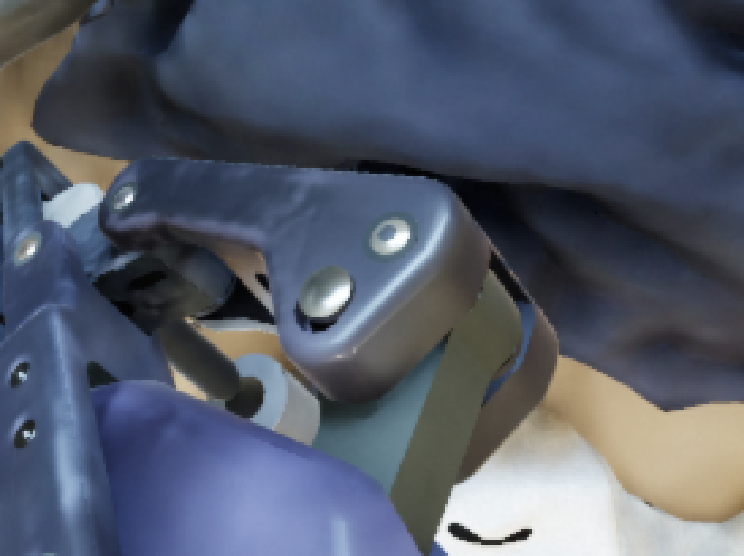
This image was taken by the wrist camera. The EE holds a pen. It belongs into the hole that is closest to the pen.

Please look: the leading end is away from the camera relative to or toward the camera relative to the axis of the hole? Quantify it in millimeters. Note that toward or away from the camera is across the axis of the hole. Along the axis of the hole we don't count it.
away, 2.6 mm
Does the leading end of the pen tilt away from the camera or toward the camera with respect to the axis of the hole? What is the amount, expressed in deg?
away, 1°
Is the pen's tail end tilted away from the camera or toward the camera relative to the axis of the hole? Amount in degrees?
toward, 1°
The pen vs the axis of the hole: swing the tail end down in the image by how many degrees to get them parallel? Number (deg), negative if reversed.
-1
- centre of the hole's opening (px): [244, 398]
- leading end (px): [226, 384]
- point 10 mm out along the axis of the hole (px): [223, 379]
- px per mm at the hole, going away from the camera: 3.1
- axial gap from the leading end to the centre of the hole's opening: 5.4 mm
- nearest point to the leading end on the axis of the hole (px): [233, 388]
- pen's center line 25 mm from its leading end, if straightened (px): [171, 335]
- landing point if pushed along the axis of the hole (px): [238, 394]
